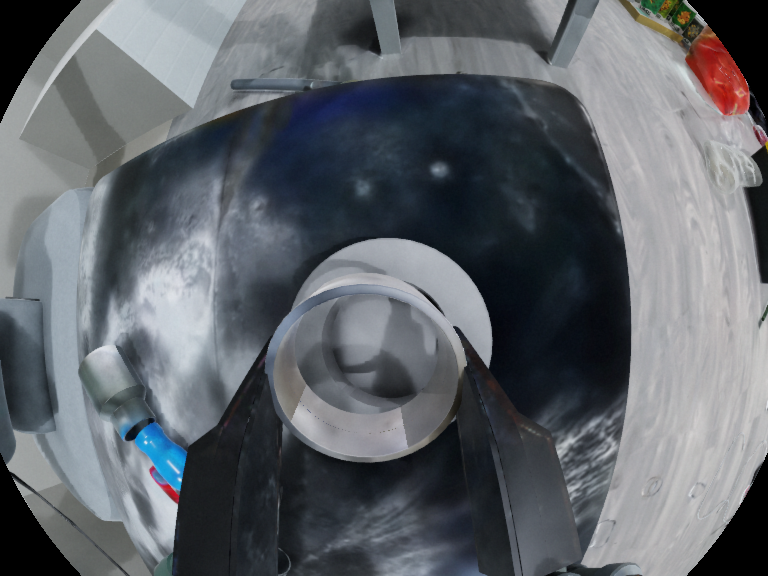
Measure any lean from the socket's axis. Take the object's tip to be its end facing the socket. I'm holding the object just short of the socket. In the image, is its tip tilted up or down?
Up
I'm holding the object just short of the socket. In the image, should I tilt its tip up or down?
Down
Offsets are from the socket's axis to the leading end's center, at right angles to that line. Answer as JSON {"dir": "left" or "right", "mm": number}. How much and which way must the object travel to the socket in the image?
{"dir": "right", "mm": 1.8}
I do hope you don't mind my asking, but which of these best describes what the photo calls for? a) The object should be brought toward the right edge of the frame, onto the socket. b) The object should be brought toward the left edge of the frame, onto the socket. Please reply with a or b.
a
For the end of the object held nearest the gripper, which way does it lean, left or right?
right
